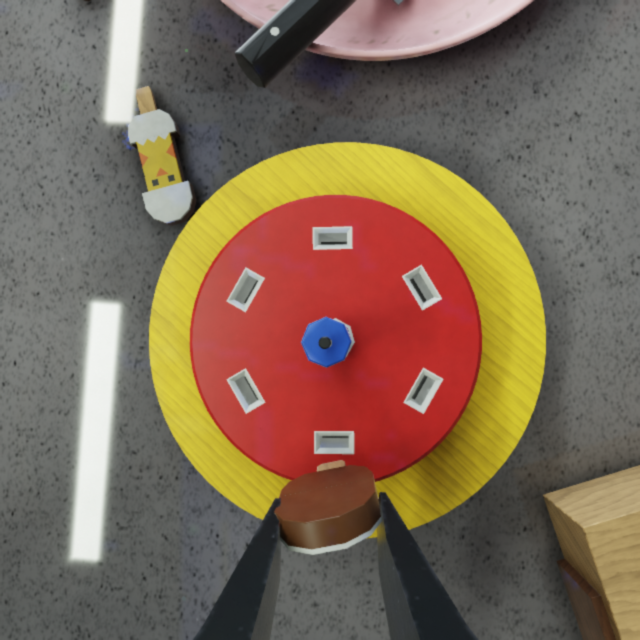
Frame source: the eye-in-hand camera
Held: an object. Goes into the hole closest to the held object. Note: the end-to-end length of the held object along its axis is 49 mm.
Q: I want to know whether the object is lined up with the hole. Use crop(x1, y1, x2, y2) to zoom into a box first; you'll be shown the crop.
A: crop(280, 410, 380, 510)
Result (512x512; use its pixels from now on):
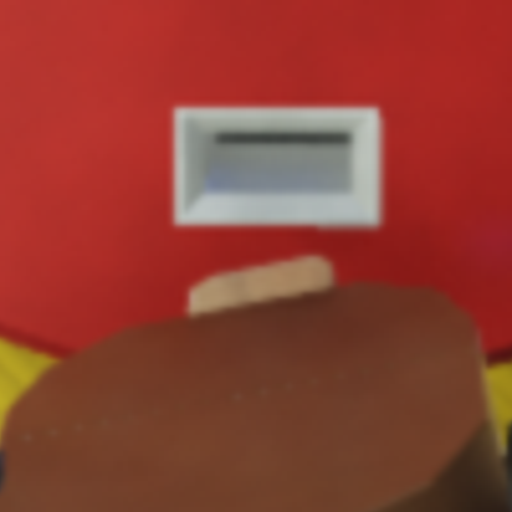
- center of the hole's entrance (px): (277,166)
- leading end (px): (267,275)
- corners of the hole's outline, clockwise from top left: (190,123), (363,123), (364,210), (191,209)
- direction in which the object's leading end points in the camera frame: [0.05, -0.05, 1.00]
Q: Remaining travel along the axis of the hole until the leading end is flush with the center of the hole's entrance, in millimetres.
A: Can't tell exactly when looking along the axis: about 7 to 26 mm. A side view would help.
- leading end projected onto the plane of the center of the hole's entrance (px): (272,234)
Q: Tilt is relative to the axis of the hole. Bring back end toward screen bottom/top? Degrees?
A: Toward screen top, 5°
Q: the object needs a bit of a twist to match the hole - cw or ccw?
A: cw
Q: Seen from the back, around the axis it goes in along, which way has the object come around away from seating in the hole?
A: Counterclockwise
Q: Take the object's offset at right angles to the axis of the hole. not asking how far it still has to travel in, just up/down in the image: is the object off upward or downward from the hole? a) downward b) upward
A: a
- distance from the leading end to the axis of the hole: 4.6 mm
